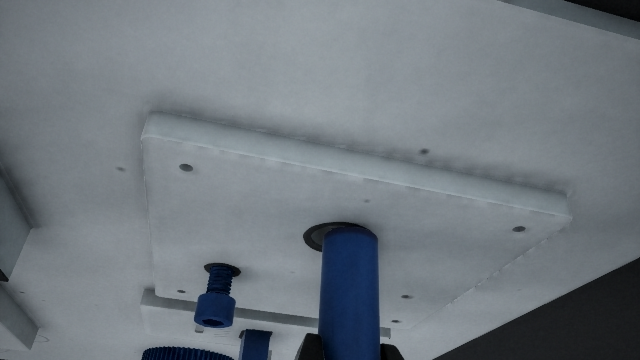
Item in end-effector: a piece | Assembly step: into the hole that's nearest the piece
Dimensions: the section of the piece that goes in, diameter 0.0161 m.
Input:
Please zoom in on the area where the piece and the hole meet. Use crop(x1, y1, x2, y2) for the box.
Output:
crop(250, 120, 490, 360)
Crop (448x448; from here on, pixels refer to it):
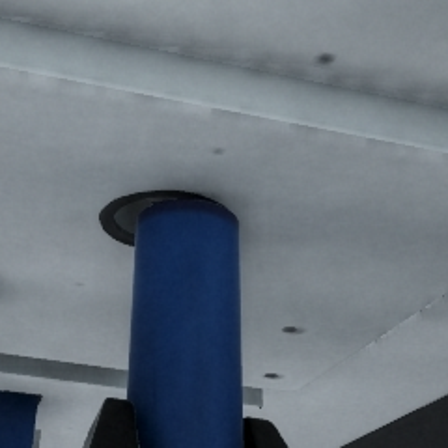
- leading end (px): (187, 221)
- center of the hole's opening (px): (166, 223)
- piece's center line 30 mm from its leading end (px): (183, 416)
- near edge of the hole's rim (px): (167, 197)
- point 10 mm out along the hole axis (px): (164, 281)
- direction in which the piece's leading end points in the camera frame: [0.05, -0.83, 0.56]
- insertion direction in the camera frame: [0.06, -0.83, 0.55]
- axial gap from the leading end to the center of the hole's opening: 1.2 mm
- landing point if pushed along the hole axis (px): (187, 214)
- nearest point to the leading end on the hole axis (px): (166, 229)
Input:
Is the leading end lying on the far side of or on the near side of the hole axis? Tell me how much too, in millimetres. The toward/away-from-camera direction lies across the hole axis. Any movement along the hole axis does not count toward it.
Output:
near side, 3.3 mm
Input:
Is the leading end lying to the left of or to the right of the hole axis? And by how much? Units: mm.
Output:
right, 3.3 mm
